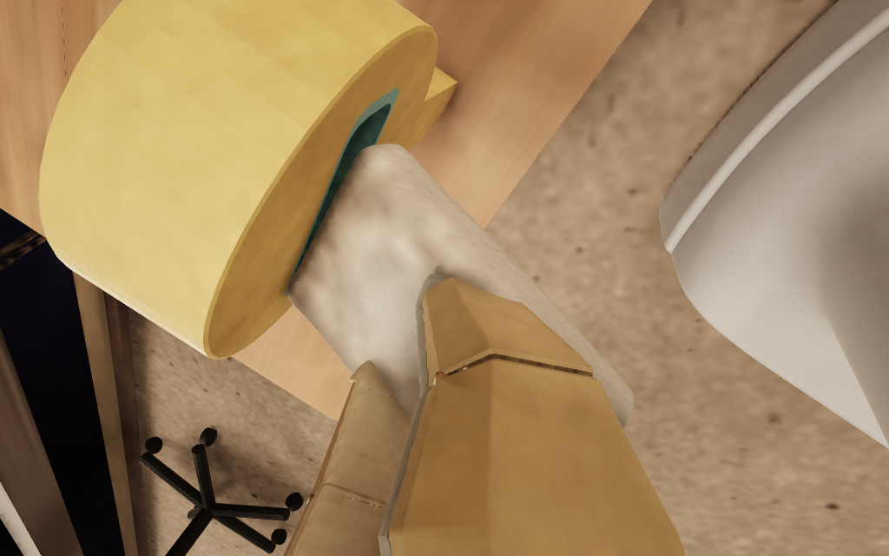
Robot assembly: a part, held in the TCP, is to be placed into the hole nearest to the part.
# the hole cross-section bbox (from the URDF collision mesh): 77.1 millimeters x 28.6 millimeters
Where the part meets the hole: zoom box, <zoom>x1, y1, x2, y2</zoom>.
<zoom>110, 40, 500, 430</zoom>
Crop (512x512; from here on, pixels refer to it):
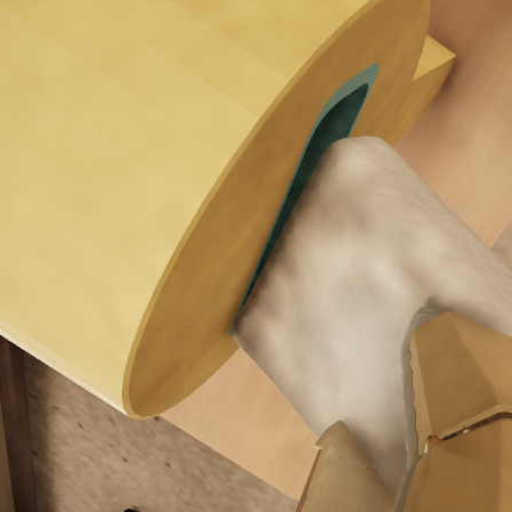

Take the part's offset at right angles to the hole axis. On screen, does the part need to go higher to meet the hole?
Yes

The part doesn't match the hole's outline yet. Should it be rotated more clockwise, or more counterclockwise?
It should be rotated more counterclockwise.

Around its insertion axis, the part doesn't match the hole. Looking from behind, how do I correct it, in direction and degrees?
Counter-clockwise by 5°

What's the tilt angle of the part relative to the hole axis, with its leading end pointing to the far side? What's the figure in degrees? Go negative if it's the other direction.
15

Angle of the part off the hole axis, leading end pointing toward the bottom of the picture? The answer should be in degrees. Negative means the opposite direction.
-12

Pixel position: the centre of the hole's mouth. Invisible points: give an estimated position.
(296, 214)

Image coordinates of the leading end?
(294, 236)

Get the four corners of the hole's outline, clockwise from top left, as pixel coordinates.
(321, 113), (375, 75), (280, 280), (230, 332)

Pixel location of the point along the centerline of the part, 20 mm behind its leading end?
(343, 289)

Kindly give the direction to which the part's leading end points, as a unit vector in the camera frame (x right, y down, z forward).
[-0.67, -0.71, 0.21]

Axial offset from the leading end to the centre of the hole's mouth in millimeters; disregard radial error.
2.8 mm

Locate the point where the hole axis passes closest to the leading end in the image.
(305, 220)

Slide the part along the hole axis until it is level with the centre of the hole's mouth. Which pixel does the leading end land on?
(285, 230)

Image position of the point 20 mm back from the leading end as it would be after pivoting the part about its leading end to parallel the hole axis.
(357, 279)

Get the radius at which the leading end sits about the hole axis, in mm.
5.2
